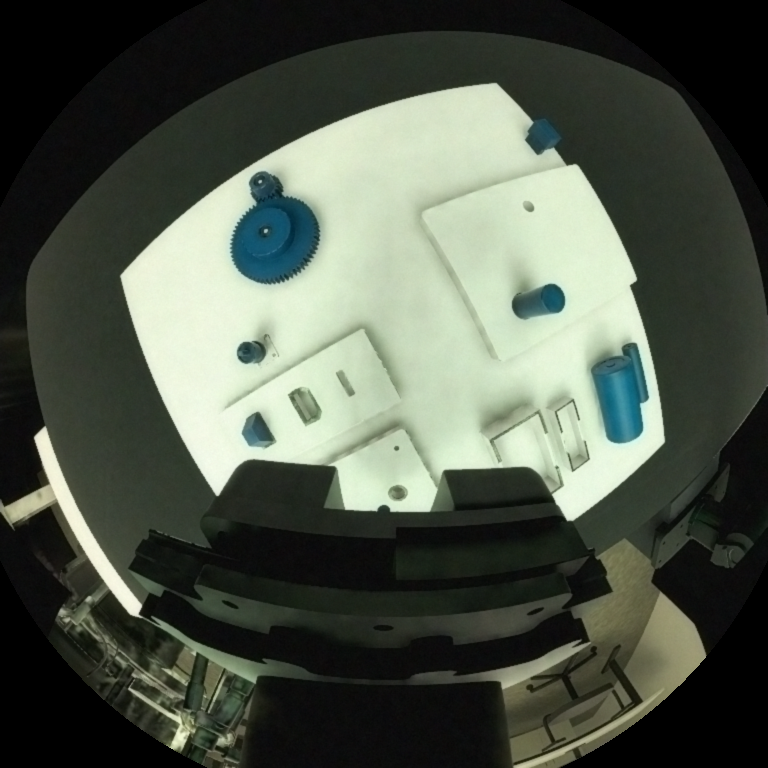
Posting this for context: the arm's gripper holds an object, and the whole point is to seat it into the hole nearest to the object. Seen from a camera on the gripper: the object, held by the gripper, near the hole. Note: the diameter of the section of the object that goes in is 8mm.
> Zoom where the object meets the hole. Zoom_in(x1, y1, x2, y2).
zoom_in(350, 460, 450, 560)
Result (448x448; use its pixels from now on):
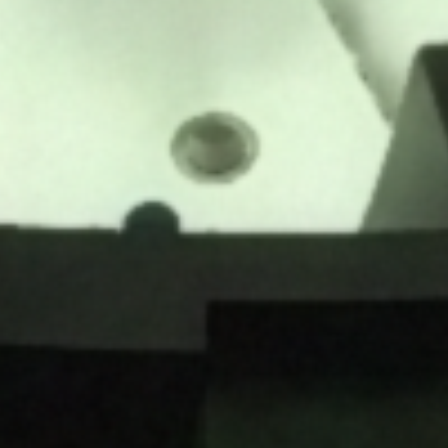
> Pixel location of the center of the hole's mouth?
(216, 148)
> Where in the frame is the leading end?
(151, 225)
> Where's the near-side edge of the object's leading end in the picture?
(149, 199)
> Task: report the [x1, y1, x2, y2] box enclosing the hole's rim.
[186, 122, 246, 174]
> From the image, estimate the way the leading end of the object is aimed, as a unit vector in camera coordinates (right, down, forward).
[0.00, 0.02, 1.00]
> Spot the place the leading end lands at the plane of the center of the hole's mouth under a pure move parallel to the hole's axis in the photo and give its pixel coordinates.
(150, 165)
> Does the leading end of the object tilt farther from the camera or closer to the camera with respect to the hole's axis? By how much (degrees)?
Hard to tell from this view: probably between 22.0 degrees closer and 19.0 degrees farther. I'd look again from closer, or from another side.
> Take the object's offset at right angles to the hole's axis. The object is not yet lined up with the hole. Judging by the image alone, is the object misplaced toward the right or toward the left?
Toward the left
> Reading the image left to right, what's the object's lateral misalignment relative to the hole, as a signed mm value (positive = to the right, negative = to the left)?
-9.9 mm
